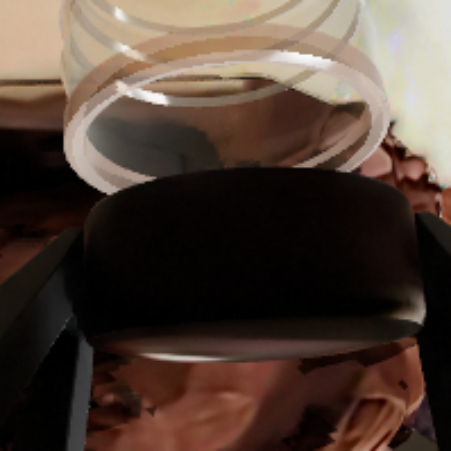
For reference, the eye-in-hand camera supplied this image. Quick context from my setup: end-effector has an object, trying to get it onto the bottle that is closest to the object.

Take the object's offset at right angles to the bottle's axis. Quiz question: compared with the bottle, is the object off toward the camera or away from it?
Away from it

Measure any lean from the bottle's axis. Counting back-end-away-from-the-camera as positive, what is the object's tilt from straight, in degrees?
4 degrees

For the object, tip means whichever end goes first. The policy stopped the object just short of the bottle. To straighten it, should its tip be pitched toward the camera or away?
Its tip should be pitched away from the camera.

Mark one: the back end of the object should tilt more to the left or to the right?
right

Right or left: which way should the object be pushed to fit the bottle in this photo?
It should be pushed to the left.

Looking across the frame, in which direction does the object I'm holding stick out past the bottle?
To the right.
